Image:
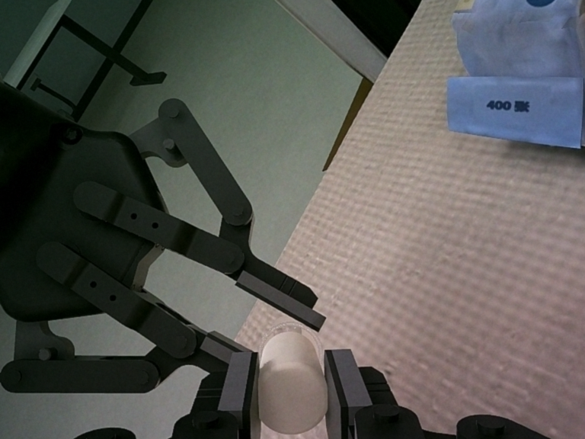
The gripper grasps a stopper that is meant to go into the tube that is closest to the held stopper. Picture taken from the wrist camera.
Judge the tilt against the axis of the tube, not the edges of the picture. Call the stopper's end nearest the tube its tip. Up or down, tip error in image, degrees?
Up 17°
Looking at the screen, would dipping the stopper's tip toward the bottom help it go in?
Yes
